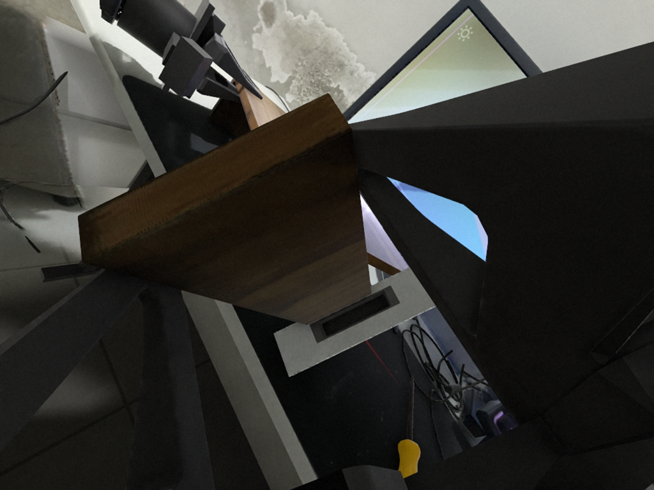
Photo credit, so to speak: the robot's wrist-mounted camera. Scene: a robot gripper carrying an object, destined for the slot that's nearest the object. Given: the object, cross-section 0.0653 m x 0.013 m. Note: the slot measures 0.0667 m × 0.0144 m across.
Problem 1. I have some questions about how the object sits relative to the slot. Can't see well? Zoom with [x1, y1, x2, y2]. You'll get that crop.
[200, 150, 420, 370]
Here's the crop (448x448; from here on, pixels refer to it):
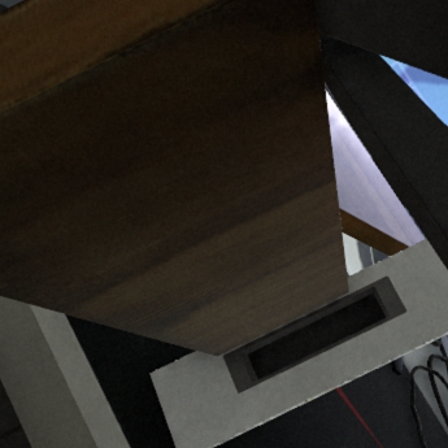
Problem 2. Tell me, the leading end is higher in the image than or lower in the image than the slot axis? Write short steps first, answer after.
Leading end at (277, 311), slot at (313, 334)
Gap along the axis ≈ 1.7 mm
Pushed straight in, it lands at (277, 311)
Its miss has a component of 22.9 px up in the image
Scale that way ≈ 2.29 px/mm
Offset = 22.9 / 2.29 = 10.0 mm
Answer: Higher
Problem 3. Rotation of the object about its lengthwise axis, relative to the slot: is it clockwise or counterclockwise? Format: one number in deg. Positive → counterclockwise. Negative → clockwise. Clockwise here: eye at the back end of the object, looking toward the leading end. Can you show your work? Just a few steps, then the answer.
Across its leading end, its midline runs from (211, 343) to (342, 279)
Matched to the slot, that would run from (211, 343) to (342, 279)
So it's rolled about 0°
Answer: 0
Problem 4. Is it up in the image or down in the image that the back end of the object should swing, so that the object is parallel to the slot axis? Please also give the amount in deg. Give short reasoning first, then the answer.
Leading end at (277, 311)
50 mm back along its center line: (258, 292)
If it were straight, that would be at (258, 293)
The difference has a component of 1.4 px up in the image
At about 2.74 px/mm, that's 1.4 / 2.74 = 0.5 mm
Its back end leans asin(0.5 / 50) = 1° that way, so its leading end points down in the image
Answer: 1° down
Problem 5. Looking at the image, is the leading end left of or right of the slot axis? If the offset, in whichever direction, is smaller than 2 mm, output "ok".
Left
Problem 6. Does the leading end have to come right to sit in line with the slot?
Yes
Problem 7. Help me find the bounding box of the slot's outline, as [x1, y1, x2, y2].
[239, 286, 390, 382]
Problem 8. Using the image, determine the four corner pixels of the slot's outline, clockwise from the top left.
(239, 351), (374, 286), (390, 315), (252, 382)
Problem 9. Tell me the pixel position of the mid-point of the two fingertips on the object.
(97, 106)
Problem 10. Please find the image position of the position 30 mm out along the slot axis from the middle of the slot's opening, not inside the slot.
(307, 327)
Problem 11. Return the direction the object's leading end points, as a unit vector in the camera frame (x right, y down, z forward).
[0.17, 0.33, 0.93]
